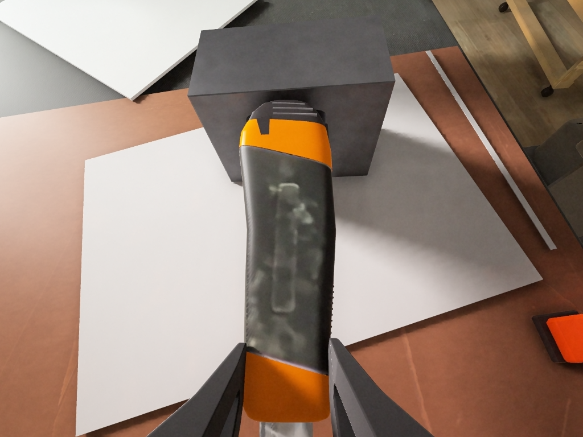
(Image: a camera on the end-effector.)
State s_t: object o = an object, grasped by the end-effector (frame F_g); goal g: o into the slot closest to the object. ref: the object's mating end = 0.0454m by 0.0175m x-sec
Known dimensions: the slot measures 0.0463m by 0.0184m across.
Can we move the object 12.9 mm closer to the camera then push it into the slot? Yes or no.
No. That move goes the wrong way. Tilt the object's rear end 5° closer to the camera, pivoting on its leading end. Twist it 4° counterclockwise, as seen from its rear end. Shift the object 12.9 mm farther from the camera. Then push it straight in.
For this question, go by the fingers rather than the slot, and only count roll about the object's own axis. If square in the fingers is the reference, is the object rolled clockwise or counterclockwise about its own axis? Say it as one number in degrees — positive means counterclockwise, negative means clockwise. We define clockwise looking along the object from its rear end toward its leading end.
2
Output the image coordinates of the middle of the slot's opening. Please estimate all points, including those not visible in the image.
(286, 122)
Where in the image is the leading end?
(286, 107)
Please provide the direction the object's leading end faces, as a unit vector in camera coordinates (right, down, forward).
[0.01, -0.94, 0.34]
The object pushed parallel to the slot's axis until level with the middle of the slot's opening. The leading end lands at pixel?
(286, 105)
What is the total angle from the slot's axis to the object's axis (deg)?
5°
